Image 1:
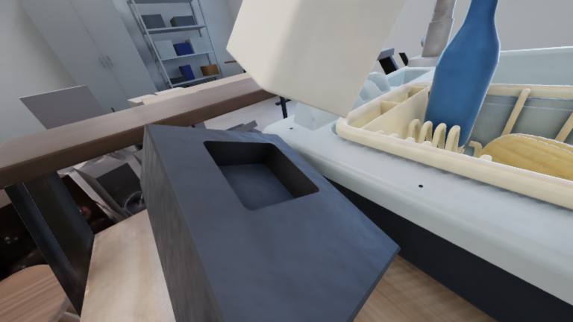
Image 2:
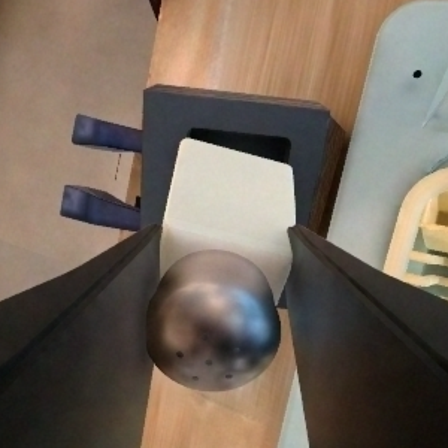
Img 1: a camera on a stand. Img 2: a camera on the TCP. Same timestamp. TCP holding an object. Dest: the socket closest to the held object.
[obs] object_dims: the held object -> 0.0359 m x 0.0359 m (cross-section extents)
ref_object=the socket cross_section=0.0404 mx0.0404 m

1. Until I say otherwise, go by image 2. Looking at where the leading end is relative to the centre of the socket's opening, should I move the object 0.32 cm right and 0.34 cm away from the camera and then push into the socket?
Not yet. Twist the object 9° counterclockwise, as seen from its back end. Then make that move, and push it straight in.
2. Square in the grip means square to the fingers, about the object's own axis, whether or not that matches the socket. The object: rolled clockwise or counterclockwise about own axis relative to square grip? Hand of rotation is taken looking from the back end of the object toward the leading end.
Clockwise
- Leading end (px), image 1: [285, 86]
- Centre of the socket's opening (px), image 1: [264, 166]
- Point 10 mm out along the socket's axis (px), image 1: [272, 148]
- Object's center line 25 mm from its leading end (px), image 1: [321, 4]
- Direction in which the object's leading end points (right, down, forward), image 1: [-0.42, 0.78, 0.46]
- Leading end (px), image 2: [224, 202]
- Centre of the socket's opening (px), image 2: [234, 183]
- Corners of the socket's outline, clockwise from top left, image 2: [187, 126], [292, 138], [276, 234], [180, 224]
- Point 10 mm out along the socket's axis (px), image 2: [233, 190]
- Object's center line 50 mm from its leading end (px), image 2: [216, 282]
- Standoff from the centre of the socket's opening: 3.42 cm
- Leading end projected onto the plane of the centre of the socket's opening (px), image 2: [226, 174]
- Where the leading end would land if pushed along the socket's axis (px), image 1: [254, 162]
